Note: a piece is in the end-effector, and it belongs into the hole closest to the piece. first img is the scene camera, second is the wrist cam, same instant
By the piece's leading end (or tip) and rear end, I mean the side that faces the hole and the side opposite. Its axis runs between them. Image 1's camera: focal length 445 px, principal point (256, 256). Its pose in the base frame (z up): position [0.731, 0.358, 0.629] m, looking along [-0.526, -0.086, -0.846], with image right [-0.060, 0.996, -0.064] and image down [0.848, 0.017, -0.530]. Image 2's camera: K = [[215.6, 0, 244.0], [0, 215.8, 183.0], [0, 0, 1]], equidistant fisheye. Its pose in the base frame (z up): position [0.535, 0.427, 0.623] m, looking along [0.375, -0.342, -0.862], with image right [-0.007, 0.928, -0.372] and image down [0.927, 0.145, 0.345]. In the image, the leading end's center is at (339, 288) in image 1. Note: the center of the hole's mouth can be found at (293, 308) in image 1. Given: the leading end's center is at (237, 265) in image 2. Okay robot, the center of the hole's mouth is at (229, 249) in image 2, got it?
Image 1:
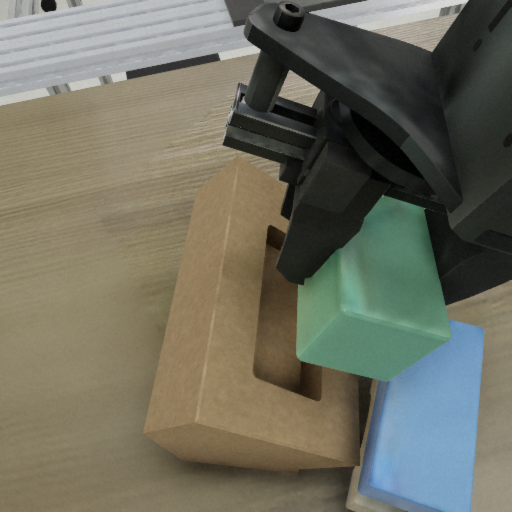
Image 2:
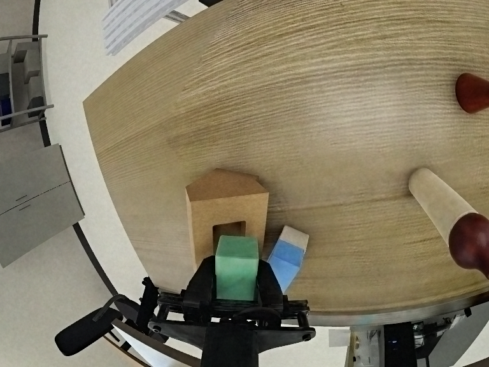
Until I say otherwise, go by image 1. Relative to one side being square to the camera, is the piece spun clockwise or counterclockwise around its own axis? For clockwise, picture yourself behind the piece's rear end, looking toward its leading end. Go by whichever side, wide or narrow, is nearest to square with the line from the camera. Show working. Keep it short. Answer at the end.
Across its leading end, its midline runs from (296, 278) to (380, 299)
Square to the camera, that would run from (304, 259) to (375, 319)
So it's rolled about 34° counterclockwise
Answer: Counterclockwise

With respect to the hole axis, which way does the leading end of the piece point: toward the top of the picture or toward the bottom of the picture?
Down

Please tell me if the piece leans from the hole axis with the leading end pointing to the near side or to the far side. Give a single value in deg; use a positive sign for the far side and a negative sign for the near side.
15

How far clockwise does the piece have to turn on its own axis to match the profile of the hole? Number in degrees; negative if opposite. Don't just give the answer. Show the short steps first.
Across its leading end, its midline runs from (296, 278) to (380, 299)
Matched to the hole, that would run from (296, 279) to (379, 297)
So it's rolled about 2° clockwise
Answer: -2
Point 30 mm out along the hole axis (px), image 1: (359, 280)
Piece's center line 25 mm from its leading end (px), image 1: (378, 242)
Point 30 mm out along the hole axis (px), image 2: (240, 271)
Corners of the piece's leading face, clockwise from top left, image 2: (219, 234), (257, 236), (251, 290), (219, 288)
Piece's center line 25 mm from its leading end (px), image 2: (235, 285)
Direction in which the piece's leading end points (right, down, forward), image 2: [0.02, -0.28, 0.96]
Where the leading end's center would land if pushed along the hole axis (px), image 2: (229, 249)
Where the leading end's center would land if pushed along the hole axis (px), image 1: (293, 307)
